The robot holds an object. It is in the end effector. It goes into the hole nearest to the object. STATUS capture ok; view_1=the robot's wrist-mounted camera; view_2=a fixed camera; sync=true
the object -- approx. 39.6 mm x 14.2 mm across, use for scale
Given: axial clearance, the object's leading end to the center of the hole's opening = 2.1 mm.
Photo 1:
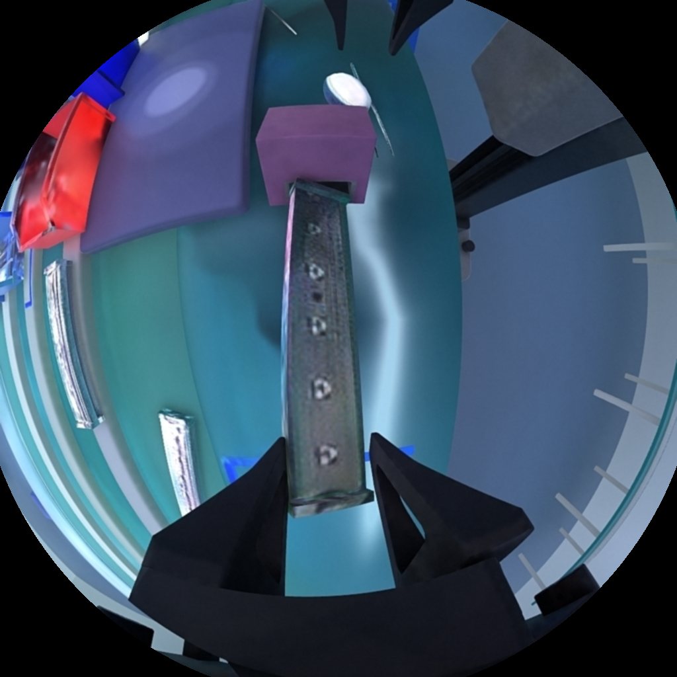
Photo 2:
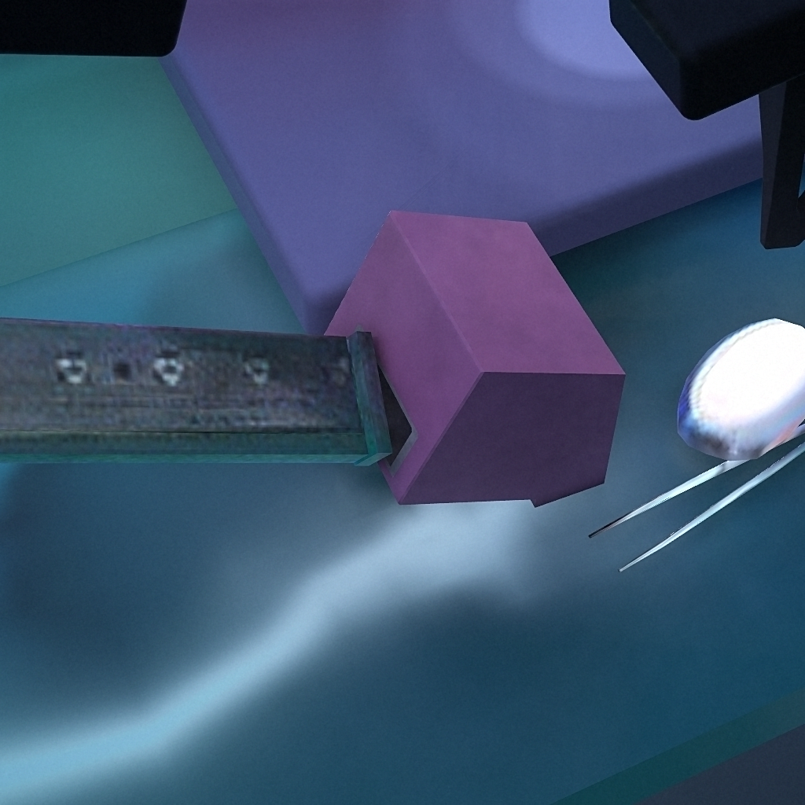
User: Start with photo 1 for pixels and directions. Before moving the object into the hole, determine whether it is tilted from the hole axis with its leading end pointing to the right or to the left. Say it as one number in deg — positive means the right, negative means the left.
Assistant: 0
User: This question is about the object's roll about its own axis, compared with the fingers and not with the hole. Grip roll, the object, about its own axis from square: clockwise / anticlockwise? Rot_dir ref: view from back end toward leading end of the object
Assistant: clockwise
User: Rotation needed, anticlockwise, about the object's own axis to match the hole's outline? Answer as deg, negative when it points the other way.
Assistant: 24
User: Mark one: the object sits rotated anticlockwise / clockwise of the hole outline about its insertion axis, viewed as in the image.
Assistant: clockwise
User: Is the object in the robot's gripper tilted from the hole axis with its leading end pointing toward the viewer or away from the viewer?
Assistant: away
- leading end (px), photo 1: (320, 192)
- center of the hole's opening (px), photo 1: (320, 190)
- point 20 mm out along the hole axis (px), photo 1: (320, 209)
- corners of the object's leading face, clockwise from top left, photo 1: (297, 176), (350, 194), (341, 206), (289, 191)
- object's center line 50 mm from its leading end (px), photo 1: (321, 246)
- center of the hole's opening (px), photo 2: (375, 398)
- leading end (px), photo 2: (370, 398)
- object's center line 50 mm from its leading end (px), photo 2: (229, 394)
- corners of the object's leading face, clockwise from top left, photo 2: (348, 347), (372, 331), (393, 452), (368, 465)
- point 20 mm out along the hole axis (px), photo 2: (321, 398)
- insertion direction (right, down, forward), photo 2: [0.83, 0.00, 0.56]
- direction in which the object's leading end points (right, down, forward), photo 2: [0.81, 0.02, 0.58]
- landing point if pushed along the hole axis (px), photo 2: (376, 398)
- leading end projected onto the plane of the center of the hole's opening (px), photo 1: (320, 190)
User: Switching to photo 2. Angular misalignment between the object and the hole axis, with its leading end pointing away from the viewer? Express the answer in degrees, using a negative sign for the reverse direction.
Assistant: 1
